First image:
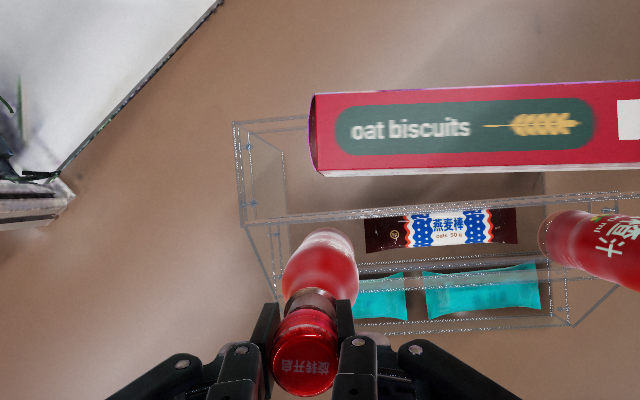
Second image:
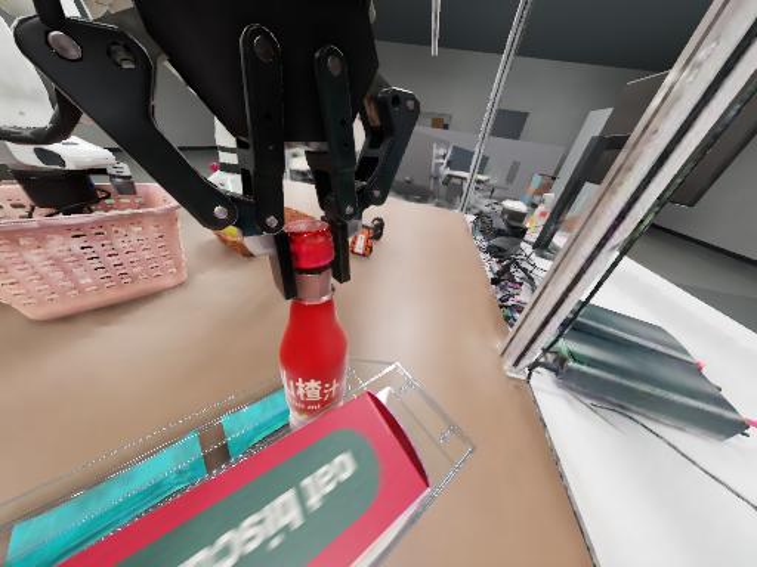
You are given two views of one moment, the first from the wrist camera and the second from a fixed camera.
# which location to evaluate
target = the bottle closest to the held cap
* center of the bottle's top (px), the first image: [308, 331]
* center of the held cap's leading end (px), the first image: [307, 339]
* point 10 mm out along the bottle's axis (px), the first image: [306, 341]
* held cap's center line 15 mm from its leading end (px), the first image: [306, 360]
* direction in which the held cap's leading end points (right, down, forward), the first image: [0.00, -0.11, 0.99]
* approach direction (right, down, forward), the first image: [0.07, -0.03, 1.00]
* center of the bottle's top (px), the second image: [311, 265]
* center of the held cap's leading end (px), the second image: [310, 257]
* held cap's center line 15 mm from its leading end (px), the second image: [306, 232]
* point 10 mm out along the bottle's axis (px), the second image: [310, 249]
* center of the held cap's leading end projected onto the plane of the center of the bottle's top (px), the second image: [310, 263]
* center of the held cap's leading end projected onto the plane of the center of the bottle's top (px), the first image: [308, 335]

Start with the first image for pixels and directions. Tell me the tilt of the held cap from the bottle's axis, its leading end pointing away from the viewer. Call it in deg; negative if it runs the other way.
-4

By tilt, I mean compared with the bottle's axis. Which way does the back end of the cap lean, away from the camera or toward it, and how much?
Away from the camera, 4 degrees.

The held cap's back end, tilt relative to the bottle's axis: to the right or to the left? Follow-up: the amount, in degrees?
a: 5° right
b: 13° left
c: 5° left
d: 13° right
a

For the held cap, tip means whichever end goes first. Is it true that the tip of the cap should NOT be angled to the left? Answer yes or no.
yes

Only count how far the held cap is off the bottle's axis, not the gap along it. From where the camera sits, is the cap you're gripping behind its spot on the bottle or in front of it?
Behind
